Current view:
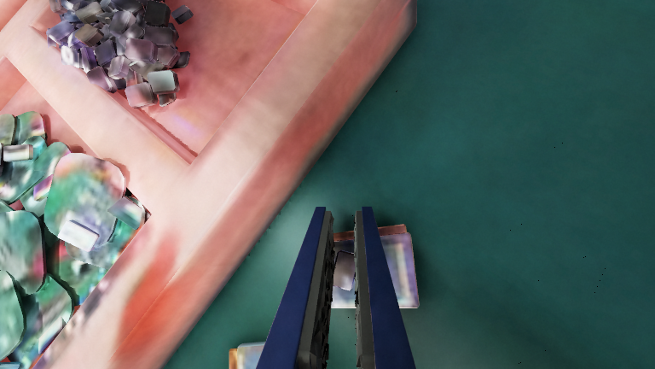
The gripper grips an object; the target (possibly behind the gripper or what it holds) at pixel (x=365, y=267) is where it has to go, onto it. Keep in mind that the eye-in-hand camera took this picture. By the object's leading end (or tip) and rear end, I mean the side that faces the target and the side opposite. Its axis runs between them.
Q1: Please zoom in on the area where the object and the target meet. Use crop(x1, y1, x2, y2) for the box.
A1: crop(250, 90, 520, 360)
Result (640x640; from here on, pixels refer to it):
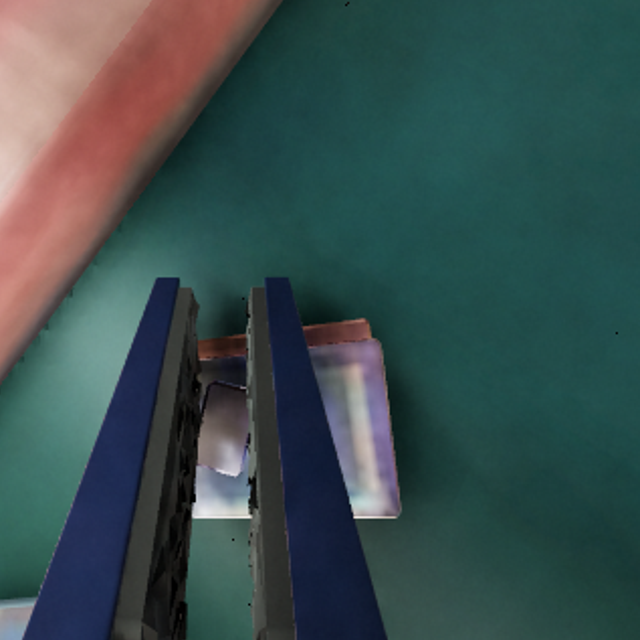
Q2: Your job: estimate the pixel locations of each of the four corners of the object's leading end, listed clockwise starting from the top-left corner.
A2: [209, 377], [259, 391], [241, 474], [190, 460]
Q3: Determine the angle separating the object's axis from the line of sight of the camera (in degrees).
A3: 10°
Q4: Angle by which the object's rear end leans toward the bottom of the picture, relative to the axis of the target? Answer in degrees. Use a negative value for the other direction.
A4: 5
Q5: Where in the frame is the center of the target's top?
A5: [273, 422]
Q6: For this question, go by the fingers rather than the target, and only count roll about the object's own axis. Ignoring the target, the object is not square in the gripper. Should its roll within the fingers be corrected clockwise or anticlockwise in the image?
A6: Anticlockwise
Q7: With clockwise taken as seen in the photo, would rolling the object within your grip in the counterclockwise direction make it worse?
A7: No
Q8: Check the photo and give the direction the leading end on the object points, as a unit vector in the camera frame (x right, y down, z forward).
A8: [0.10, 0.17, 0.98]
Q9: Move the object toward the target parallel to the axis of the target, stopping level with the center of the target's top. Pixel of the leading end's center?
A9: [228, 423]
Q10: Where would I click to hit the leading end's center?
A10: [225, 425]
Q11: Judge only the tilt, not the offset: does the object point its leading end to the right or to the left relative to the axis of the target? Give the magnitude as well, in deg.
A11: Unclear from this view: probably between 13° left and 16° right. I'd look again from closer, or from another side.
